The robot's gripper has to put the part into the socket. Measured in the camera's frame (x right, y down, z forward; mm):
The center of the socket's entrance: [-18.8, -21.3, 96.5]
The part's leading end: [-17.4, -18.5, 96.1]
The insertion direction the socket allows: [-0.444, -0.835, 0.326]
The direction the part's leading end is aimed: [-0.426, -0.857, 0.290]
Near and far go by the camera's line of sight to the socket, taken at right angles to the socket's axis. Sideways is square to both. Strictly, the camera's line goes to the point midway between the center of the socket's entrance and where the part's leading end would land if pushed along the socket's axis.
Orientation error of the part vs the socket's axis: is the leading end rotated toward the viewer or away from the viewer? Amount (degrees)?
2° toward
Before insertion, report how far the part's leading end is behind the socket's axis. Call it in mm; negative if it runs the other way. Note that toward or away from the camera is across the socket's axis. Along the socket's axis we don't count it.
1
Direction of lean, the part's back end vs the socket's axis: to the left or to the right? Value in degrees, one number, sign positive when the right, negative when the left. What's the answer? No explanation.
-1
